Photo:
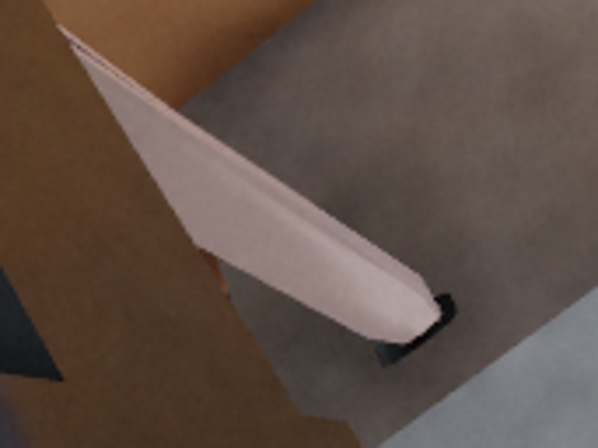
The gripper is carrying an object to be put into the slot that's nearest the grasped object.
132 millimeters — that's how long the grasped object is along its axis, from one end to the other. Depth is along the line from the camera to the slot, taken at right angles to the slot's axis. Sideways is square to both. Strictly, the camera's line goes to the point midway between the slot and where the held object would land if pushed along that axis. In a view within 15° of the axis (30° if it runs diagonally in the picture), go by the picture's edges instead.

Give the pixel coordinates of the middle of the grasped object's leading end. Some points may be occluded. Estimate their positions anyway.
[417, 321]
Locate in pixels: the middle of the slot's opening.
[415, 329]
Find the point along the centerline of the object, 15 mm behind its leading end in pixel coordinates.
[290, 244]
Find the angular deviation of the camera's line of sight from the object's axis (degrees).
38
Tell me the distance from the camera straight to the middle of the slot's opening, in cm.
14.6 cm
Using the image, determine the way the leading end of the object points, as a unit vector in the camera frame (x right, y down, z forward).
[0.61, 0.46, 0.65]
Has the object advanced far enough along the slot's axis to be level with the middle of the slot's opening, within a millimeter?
no
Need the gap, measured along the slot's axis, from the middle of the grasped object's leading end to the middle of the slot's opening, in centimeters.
0.4
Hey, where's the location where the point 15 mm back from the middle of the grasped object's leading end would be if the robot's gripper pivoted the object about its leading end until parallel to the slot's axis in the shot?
[289, 222]
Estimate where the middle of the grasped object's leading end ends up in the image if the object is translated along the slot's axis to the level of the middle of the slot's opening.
[446, 343]
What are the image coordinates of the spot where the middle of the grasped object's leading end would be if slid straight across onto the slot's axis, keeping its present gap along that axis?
[386, 307]
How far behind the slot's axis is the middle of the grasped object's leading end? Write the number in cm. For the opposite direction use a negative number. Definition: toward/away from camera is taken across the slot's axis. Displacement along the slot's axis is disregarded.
-0.3
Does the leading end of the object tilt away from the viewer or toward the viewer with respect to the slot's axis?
away
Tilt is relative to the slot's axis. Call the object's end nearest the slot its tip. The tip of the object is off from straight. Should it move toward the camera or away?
toward
